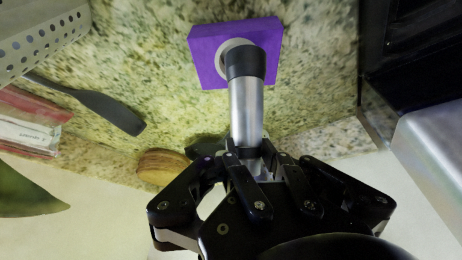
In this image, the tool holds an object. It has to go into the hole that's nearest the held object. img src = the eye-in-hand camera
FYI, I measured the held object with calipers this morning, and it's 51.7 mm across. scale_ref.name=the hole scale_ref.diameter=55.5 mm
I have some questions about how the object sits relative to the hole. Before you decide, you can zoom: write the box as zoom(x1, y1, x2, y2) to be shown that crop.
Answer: zoom(120, 0, 350, 230)
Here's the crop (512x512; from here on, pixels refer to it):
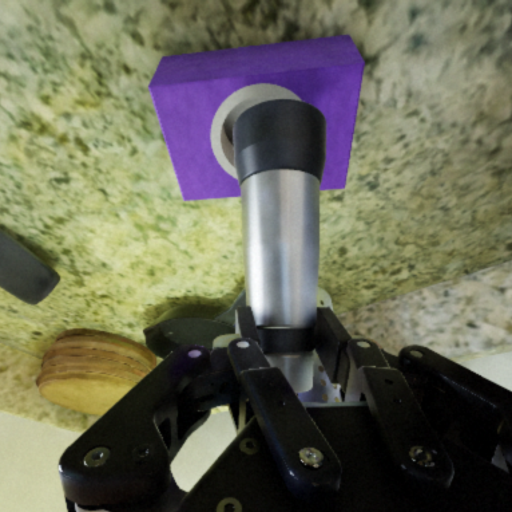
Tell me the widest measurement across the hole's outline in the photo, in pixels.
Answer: 84 px
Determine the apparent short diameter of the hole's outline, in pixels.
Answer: 81 px
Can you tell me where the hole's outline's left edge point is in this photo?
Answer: (221, 144)
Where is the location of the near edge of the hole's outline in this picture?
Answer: (258, 95)
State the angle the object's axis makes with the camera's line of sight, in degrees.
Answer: 58 degrees
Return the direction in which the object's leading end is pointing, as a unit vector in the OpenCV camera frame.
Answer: [0.00, -0.99, 0.10]
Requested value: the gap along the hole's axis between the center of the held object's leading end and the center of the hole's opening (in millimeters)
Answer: 29.5 mm
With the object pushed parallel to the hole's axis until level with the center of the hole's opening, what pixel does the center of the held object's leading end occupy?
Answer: (276, 104)
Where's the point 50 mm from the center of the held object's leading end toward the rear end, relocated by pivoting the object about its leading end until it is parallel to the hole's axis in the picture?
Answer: (284, 181)
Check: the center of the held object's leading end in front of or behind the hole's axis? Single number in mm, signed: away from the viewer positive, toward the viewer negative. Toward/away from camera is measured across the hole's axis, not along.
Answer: -21.6
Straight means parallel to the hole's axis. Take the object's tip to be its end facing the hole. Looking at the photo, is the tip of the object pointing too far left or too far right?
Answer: It's pointing too far right.
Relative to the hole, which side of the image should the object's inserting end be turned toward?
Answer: Left
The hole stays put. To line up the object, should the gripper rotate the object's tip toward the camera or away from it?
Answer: Rotate the tip 32° away from the camera.
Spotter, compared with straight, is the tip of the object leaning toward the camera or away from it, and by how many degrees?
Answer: Toward the camera, 32°
